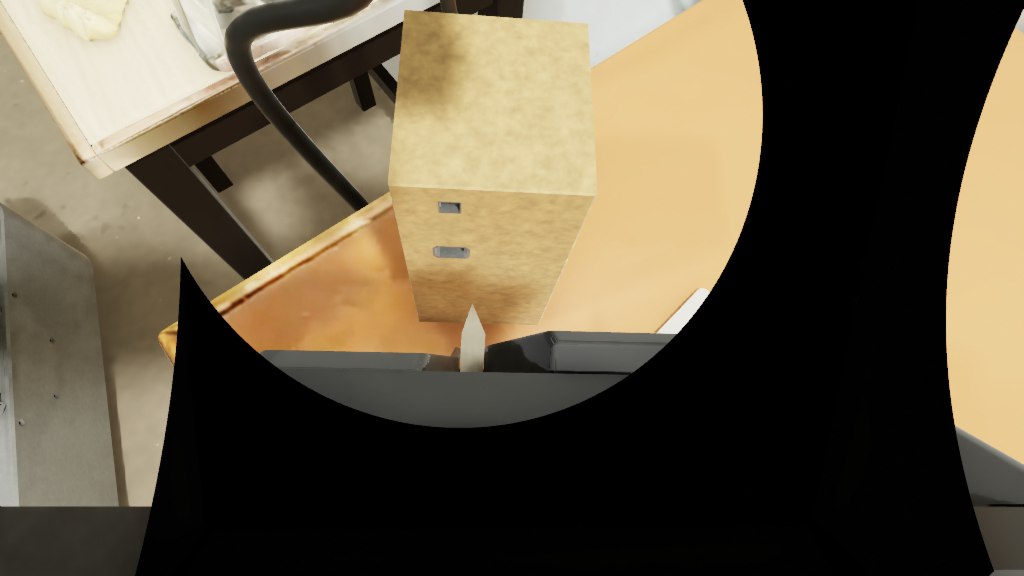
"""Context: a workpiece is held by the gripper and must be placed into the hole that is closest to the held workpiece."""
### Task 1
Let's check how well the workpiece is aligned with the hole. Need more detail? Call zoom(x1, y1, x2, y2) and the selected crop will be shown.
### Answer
zoom(390, 210, 590, 410)
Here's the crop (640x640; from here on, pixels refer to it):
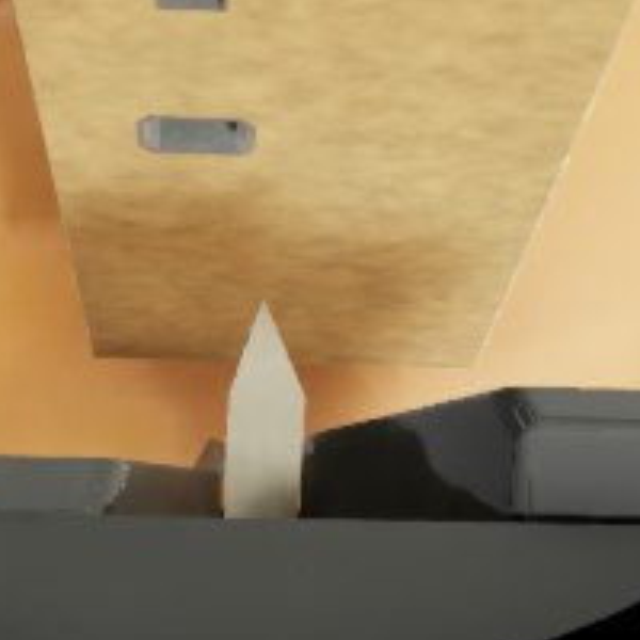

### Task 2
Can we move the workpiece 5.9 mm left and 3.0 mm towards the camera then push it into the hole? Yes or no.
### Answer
No. Twist the workpiece 8 degrees counterclockwise, as seen from its rear end. Then make that move, and push it straight in.

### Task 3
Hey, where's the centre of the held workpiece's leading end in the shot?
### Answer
(263, 299)

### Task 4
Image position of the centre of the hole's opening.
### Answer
(196, 136)

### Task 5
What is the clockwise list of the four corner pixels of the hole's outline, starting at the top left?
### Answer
(143, 117), (247, 122), (246, 153), (146, 149)

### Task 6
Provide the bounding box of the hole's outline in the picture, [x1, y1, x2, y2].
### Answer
[143, 117, 247, 153]

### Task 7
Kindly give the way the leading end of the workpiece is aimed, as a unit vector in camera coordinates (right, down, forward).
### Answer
[0.00, -0.94, 0.35]

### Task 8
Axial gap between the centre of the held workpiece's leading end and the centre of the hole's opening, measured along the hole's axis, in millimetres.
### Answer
12.7 mm

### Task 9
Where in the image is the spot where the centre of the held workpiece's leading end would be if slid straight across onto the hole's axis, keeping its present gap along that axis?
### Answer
(189, 284)

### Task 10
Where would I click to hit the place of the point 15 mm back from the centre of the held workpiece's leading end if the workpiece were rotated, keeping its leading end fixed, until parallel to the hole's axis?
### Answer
(258, 484)

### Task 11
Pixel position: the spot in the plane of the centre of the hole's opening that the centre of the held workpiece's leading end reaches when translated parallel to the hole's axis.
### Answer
(268, 154)
